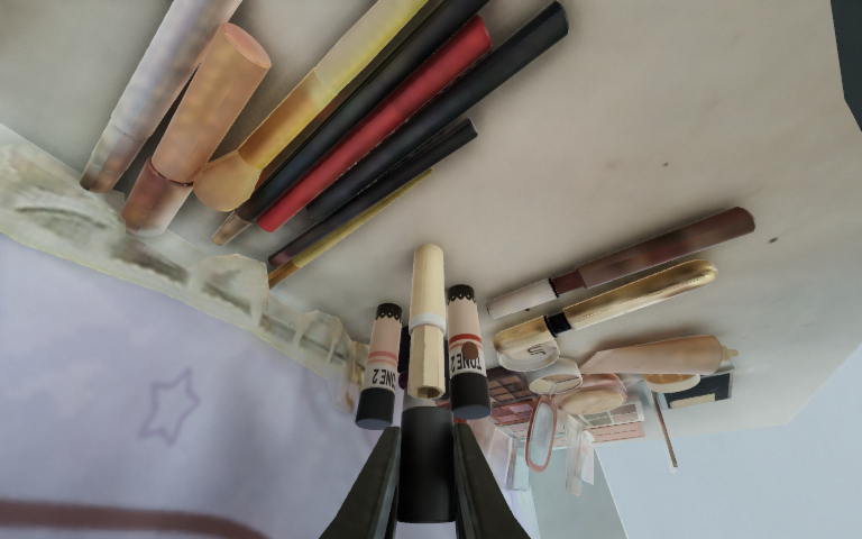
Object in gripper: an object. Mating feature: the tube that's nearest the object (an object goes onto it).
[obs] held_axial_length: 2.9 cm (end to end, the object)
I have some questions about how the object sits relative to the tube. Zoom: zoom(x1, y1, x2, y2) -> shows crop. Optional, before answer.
zoom(320, 319, 540, 539)
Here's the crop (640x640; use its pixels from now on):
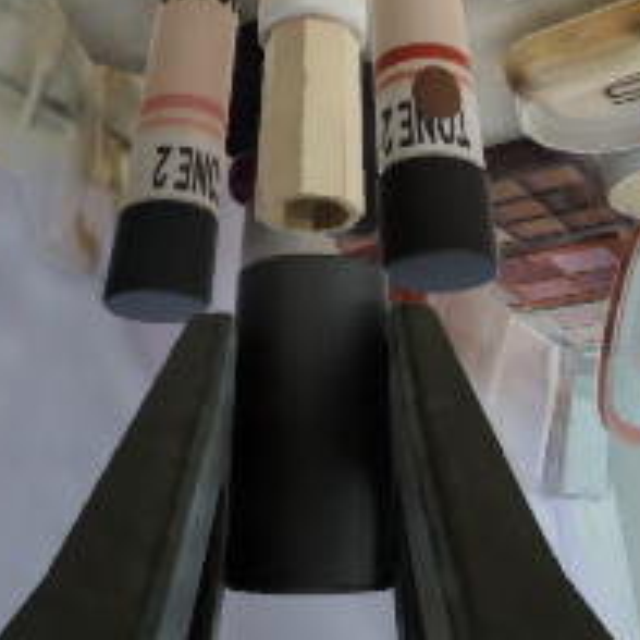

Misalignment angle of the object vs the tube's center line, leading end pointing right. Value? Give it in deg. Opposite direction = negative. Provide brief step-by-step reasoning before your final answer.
Leading end at [312, 269]
20 mm back along its center line: [311, 473]
If it were straight, that would be at [309, 471]
The difference has a component of 2.2 px right
At about 9.33 px/mm, that's 2.2 / 9.33 = 0.2 mm
Its tail end leans asin(0.2 / 20) = 1° that way, so its leading end points left
=> -1

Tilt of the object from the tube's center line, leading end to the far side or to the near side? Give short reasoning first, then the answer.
Leading end at [312, 269]
20 mm back along its center line: [311, 473]
If it were straight, that would be at [309, 471]
The difference has a component of 3.7 px to the far side
At about 1.54 px/mm, that's 3.7 / 1.54 = 2.4 mm
Its tail end leans asin(2.4 / 20) = 7° that way, so its leading end points to the near side
=> Near side

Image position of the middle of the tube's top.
[309, 215]

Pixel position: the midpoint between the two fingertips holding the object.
[311, 343]

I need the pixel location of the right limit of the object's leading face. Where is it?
[387, 269]

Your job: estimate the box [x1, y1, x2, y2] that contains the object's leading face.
[237, 252, 387, 284]

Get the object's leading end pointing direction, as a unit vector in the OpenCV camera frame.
[0.00, -0.78, 0.62]

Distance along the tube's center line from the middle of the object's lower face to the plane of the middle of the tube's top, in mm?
6.4 mm

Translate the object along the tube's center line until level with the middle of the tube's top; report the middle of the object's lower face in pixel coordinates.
[313, 215]
